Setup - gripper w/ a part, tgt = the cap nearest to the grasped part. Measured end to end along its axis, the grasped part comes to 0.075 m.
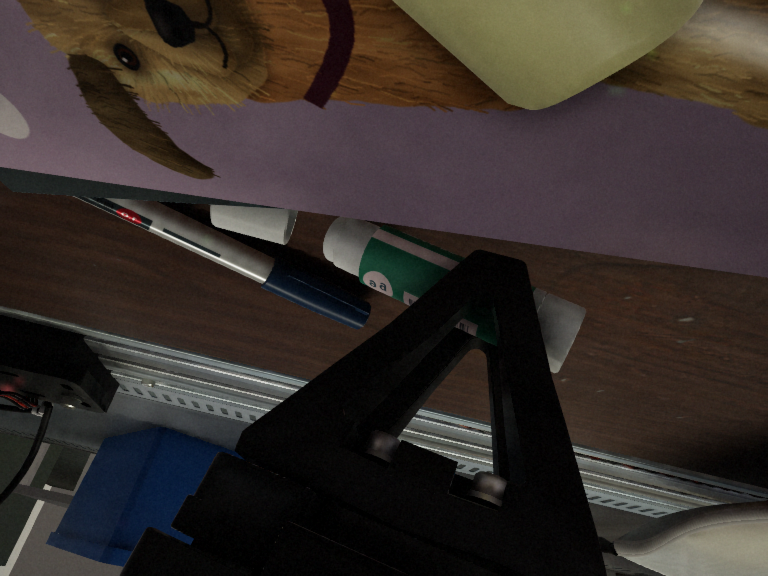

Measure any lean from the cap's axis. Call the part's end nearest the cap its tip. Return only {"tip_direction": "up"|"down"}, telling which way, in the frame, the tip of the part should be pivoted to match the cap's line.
{"tip_direction": "down"}

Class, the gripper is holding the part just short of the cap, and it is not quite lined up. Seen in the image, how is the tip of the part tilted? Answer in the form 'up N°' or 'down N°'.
up 8°

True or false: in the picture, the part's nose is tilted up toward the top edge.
True

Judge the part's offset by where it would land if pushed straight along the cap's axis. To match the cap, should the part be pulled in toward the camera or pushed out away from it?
Pulled in

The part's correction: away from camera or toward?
Toward the camera.

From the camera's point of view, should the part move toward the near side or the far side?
Toward the near side.

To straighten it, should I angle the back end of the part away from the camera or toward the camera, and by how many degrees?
Away from the camera, 23 degrees

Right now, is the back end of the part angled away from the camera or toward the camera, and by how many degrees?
Toward the camera, 23 degrees

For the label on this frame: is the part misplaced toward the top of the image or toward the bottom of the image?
Bottom

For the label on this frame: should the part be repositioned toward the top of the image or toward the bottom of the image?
Top
